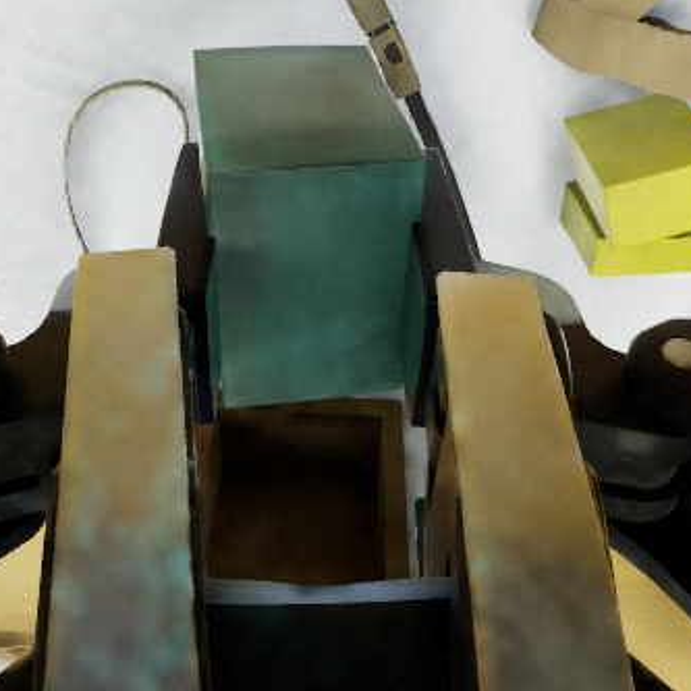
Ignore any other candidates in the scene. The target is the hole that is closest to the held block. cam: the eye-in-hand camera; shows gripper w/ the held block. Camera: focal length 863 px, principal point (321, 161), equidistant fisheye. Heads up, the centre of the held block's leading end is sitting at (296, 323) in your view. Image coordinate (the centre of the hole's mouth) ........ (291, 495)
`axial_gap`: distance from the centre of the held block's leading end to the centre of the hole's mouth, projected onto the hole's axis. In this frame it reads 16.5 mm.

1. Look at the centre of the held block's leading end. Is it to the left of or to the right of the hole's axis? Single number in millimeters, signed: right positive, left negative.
+0.8
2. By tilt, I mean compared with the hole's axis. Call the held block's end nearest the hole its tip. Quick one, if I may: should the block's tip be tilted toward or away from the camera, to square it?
Toward
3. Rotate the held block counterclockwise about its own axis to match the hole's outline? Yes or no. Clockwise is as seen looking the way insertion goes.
No
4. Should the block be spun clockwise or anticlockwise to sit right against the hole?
clockwise
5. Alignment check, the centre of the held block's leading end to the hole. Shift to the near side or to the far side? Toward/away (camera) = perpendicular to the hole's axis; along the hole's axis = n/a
Near side
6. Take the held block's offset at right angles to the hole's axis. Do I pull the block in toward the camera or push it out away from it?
Pull it in toward the camera, 22.4 mm.
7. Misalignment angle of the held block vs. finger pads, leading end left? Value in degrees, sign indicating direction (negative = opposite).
0
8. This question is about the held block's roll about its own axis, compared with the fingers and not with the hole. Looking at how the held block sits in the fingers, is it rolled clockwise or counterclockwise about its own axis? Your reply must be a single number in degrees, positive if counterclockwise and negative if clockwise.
+8
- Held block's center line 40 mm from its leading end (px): (298, 97)
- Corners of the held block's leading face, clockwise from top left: (206, 261), (356, 250), (405, 394), (220, 413)
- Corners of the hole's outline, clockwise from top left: (217, 407), (383, 415), (386, 599), (181, 587)
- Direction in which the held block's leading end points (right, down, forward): [-0.02, 0.87, 0.49]
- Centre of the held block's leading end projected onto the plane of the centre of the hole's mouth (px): (296, 398)
